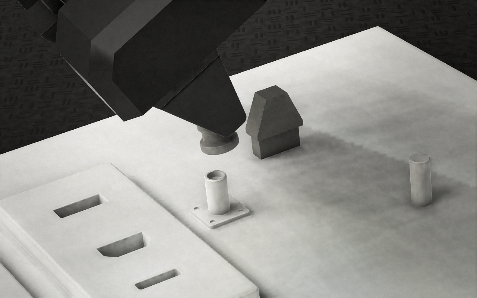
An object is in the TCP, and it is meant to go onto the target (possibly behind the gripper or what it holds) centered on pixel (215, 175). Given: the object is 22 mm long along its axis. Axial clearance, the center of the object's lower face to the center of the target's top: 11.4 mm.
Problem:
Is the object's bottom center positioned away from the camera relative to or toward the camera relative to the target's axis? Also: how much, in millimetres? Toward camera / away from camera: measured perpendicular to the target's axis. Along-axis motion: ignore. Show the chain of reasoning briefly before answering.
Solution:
Bottom at (220, 145), target at (215, 175)
Gap along the axis ≈ 11.4 mm
Pushed straight on, it lands at (223, 172)
Its miss has a component of 1.4 px away from the camera
Scale that way ≈ 1.29 px/mm
Offset = 1.4 / 1.29 = 1.1 mm
So: away, 1.1 mm

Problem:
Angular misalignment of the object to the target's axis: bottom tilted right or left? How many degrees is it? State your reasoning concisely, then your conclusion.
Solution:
Bottom at (220, 145)
10 mm back along its center line: (214, 122)
If it were straight, that would be at (217, 122)
The difference has a component of 3.5 px left
At about 2.72 px/mm, that's 3.5 / 2.72 = 1.3 mm
Its top leans asin(1.3 / 10) = 7° that way, so its bottom points right
So: right, 7°

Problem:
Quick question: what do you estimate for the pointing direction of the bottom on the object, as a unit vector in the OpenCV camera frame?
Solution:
[0.23, 0.87, 0.44]

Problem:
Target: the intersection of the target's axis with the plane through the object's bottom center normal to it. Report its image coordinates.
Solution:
(212, 148)
